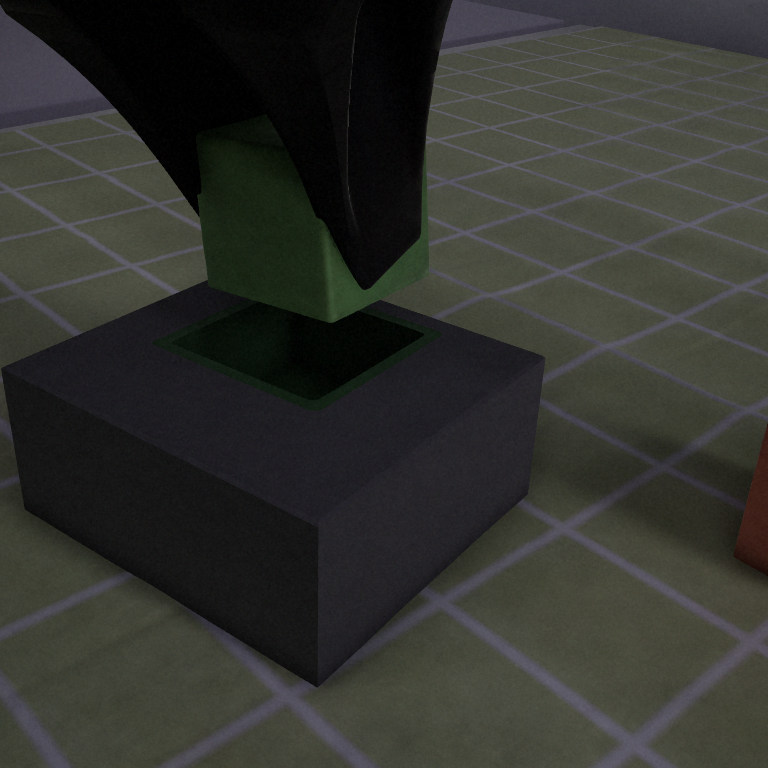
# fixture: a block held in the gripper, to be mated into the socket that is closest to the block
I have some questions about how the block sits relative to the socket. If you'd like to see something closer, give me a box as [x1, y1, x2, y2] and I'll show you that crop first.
[70, 90, 520, 540]
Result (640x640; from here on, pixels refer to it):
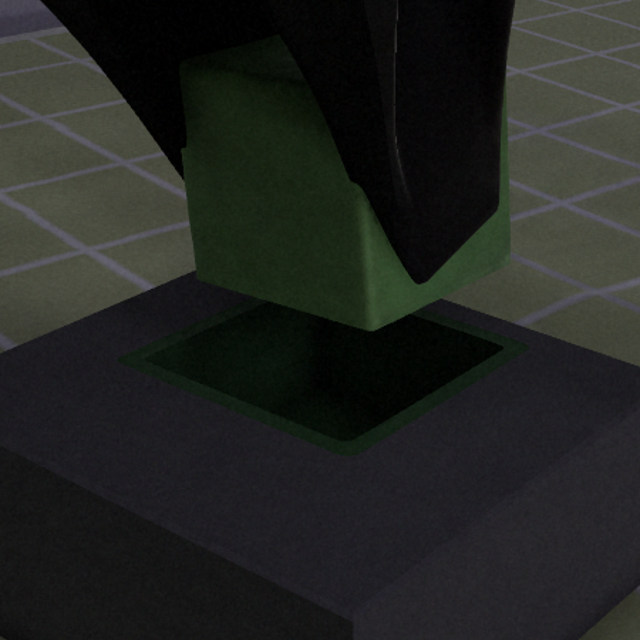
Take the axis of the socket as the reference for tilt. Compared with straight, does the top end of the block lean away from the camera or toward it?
away
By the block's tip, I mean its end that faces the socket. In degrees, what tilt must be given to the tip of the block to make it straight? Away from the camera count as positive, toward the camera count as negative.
+3°
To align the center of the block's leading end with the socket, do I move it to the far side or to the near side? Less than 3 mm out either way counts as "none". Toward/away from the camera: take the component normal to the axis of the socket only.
near side
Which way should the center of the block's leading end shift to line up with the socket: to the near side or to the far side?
near side
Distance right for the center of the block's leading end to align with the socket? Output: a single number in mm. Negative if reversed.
-4.3
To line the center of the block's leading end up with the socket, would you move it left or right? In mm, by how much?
left, 4.3 mm
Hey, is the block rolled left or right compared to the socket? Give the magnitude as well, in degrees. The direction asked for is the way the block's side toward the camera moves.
left, 1°
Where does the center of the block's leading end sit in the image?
(355, 270)
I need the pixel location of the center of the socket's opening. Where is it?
(327, 353)
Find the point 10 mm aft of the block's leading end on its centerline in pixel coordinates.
(353, 208)
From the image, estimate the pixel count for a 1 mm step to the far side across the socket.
2.9
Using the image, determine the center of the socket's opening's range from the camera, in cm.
22.7 cm
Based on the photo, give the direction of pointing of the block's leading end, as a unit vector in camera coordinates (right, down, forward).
[0.01, 0.89, 0.45]
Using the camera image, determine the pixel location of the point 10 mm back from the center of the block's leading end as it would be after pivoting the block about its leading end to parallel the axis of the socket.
(356, 209)
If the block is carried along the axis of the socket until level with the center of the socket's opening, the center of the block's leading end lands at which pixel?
(355, 339)
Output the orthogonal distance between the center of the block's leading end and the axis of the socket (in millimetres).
6.4 mm
